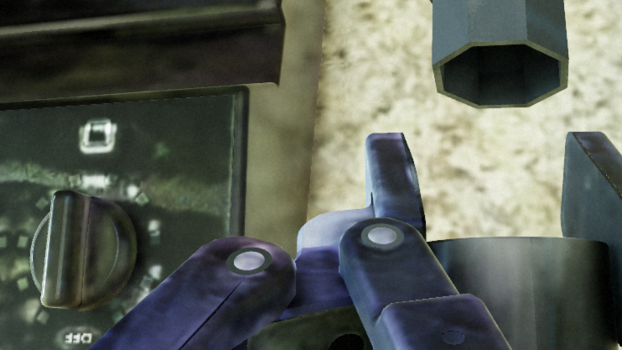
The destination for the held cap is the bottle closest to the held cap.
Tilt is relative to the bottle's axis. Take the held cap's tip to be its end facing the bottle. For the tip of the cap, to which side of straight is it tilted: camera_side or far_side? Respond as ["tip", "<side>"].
["tip", "camera_side"]
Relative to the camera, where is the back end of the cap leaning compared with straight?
Away from the camera
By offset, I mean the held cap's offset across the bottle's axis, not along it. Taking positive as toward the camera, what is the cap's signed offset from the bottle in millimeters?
+3.3 mm
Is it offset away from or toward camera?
Toward
